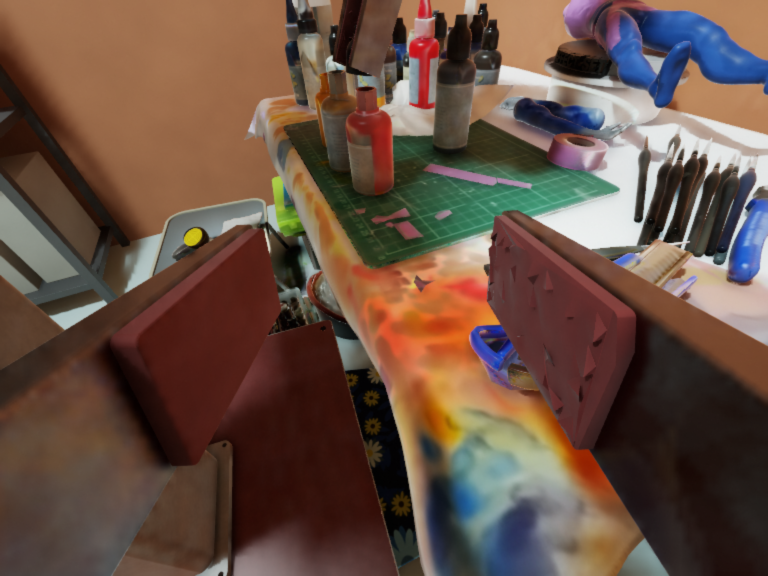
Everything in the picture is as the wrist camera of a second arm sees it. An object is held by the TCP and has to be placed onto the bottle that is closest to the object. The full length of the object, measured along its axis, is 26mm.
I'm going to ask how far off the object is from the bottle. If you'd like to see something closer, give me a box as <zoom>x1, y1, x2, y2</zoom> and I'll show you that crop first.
<zoom>320, 40, 420, 140</zoom>
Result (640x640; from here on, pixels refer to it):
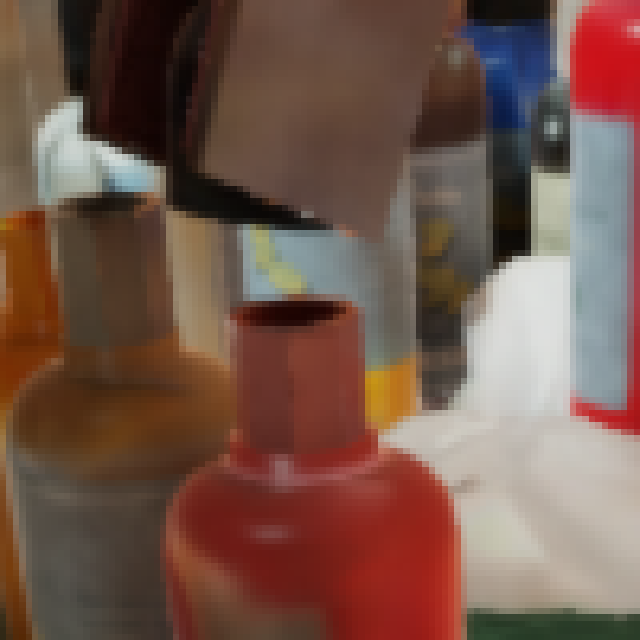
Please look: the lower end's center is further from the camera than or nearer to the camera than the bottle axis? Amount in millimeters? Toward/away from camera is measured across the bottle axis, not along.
Hard to tell from this view: somewhere between 0.0 mm and 12.0 mm further. I'd look again from closer, or from another side.
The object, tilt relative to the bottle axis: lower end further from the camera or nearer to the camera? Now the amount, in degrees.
Nearer, 7°
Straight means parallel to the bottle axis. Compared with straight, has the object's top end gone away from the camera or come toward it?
Away
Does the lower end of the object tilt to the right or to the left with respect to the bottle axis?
Left
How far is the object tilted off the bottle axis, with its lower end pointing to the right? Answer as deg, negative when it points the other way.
-10
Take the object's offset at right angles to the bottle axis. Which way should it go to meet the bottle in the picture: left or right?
Right
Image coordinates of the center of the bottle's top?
(294, 313)
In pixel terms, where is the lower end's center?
(251, 218)
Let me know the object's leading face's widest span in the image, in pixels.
175 px
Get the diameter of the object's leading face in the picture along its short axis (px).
17 px
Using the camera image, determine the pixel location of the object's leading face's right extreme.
(337, 230)
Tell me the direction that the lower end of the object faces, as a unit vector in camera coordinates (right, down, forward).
[-0.13, 0.79, 0.60]
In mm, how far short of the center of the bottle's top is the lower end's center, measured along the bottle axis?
7.8 mm
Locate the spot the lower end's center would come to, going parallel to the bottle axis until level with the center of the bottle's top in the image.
(257, 299)
